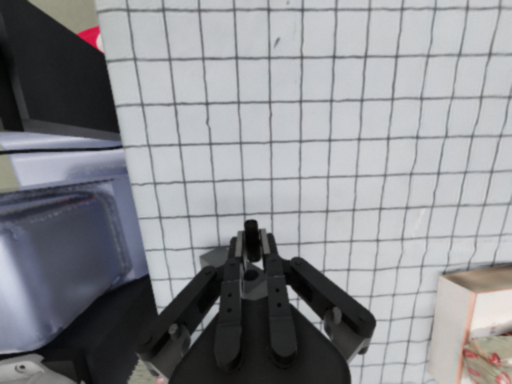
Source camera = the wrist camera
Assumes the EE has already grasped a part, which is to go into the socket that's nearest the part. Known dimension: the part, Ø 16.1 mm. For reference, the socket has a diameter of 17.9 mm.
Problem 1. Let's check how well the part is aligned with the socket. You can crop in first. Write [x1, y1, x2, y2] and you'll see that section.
[200, 190, 310, 300]
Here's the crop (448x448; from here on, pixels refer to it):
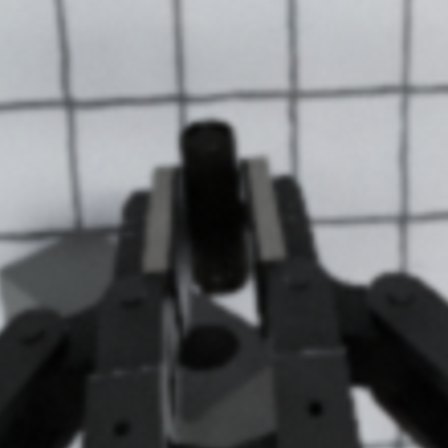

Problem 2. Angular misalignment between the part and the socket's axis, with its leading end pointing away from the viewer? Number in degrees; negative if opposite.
10

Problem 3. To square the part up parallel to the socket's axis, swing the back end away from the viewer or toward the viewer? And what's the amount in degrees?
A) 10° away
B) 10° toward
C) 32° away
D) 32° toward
A

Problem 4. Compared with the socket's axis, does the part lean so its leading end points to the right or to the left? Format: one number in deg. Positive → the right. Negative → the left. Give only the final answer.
1

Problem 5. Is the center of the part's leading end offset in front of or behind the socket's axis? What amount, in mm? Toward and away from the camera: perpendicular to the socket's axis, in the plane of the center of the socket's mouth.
behind, 6.3 mm

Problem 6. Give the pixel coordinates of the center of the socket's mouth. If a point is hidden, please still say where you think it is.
(204, 346)

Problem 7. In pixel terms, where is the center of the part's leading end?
(221, 274)

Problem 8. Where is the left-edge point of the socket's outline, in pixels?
(170, 350)

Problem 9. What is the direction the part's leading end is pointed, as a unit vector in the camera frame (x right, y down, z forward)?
[0.08, 0.92, 0.38]

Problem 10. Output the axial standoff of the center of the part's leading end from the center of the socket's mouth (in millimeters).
16.0 mm

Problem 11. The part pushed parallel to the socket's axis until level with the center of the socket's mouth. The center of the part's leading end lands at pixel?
(226, 328)
